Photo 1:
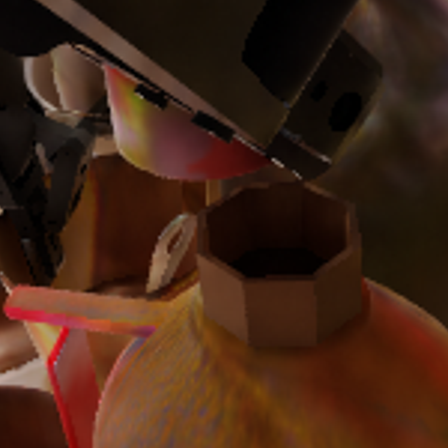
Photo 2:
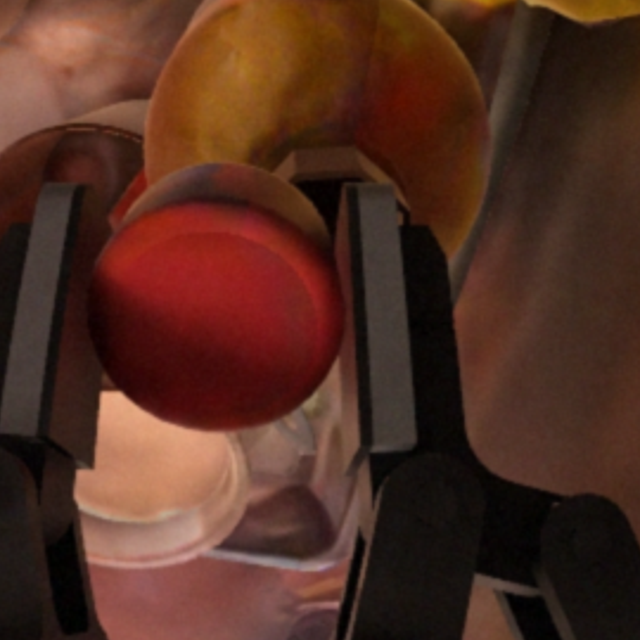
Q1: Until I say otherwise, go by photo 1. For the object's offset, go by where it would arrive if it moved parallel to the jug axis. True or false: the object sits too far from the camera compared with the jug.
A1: True

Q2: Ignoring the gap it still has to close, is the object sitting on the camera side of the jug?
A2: No

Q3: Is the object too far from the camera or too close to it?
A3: Too far from the camera, by 15.3 mm.

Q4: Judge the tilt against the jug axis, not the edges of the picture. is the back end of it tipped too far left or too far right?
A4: right

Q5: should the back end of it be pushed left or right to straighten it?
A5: left

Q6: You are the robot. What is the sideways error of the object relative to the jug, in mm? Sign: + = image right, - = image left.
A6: -10.3 mm

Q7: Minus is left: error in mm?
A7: -10.3 mm

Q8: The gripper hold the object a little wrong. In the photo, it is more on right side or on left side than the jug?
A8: Left side
